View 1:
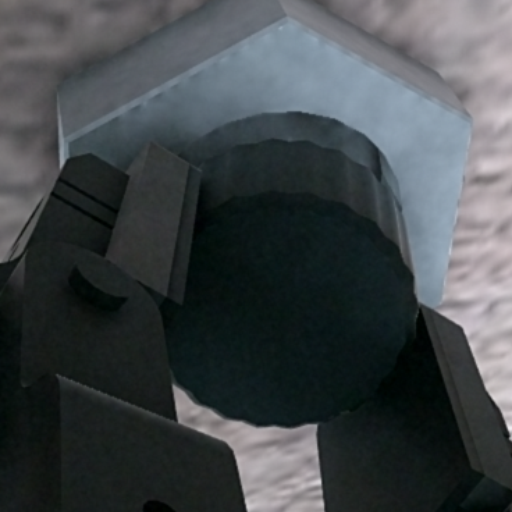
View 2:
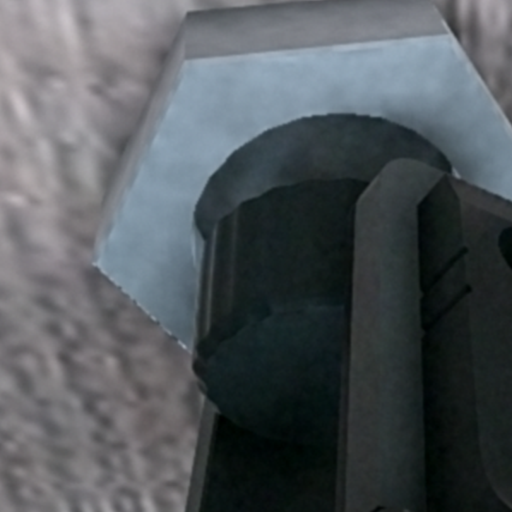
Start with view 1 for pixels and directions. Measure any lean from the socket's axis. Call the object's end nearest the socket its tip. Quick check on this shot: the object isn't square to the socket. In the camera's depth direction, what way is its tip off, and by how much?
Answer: Away from the camera, 11°
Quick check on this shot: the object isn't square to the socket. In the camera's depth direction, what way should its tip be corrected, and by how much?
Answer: Toward the camera, 11°
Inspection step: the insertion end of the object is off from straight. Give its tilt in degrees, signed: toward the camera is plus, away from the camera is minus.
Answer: -11°
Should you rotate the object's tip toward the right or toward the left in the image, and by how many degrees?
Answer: Toward the left, 10°
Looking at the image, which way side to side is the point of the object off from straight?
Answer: Right
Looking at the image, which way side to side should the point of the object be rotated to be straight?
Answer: Left
